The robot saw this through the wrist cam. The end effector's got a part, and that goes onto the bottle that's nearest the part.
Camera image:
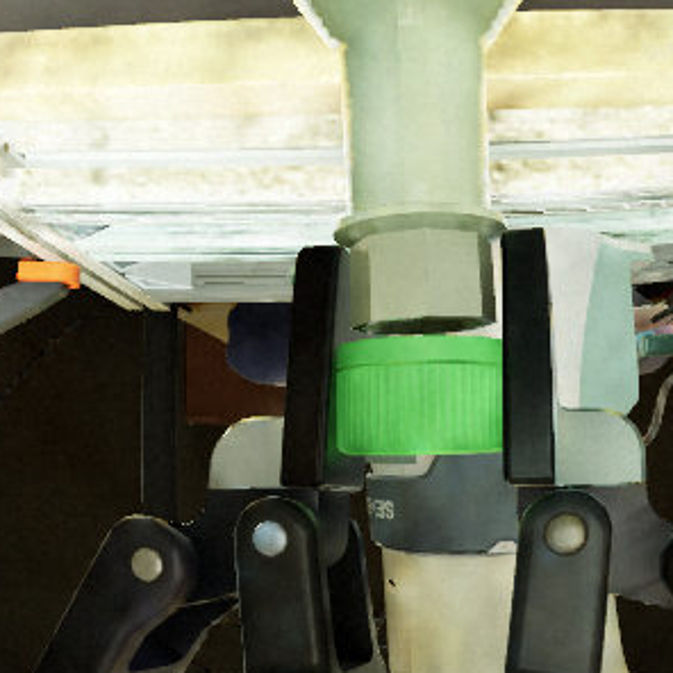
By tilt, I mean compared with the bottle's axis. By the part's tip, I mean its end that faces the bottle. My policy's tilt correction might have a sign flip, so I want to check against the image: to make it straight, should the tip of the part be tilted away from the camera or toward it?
The tip should be tilted toward the camera.

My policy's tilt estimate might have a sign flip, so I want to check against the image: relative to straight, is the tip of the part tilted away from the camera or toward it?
The tip is tilted away from the camera.

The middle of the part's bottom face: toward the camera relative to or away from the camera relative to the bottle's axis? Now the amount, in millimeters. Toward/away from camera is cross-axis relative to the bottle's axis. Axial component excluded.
Unclear from this view: probably between 4 mm toward and 7 mm away. A closer look or another angle would help.

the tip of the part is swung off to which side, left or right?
right

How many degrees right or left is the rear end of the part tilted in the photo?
2° left.

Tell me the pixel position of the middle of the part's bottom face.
[425, 348]

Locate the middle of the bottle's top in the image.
[424, 326]

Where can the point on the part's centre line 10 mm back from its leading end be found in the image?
[427, 415]

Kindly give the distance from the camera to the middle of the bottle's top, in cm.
11.2 cm

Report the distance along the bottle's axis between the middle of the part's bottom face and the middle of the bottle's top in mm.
3 mm

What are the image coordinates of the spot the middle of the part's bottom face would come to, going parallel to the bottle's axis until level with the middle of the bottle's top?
[424, 328]
